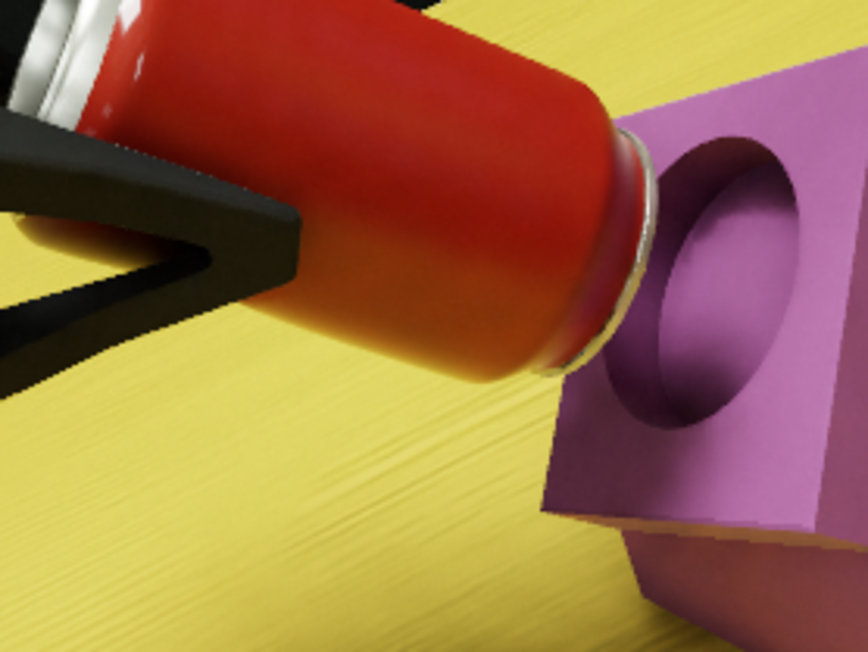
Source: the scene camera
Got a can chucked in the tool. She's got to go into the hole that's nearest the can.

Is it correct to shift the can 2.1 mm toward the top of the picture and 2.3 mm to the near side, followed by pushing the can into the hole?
Not yet. That move goes the wrong way. Tilt the can's tail end 4° to the near side, pivoting on its leading end. Shift the can 2.1 mm toward the top of the picture and 2.3 mm to the far side. Then push it straight in.
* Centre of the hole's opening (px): (693, 281)
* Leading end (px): (582, 254)
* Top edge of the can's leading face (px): (628, 132)
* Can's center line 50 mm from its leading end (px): (369, 173)
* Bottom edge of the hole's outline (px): (644, 423)
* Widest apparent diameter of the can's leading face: 259 px
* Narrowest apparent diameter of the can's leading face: 123 px
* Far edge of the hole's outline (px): (615, 254)
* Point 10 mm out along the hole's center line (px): (658, 268)
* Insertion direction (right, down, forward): [0.83, 0.25, 0.51]
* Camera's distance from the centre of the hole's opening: 34.3 cm
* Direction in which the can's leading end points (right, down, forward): [0.84, 0.29, 0.45]
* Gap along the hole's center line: 30.8 mm
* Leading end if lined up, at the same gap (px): (580, 242)
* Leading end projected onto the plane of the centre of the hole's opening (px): (696, 292)
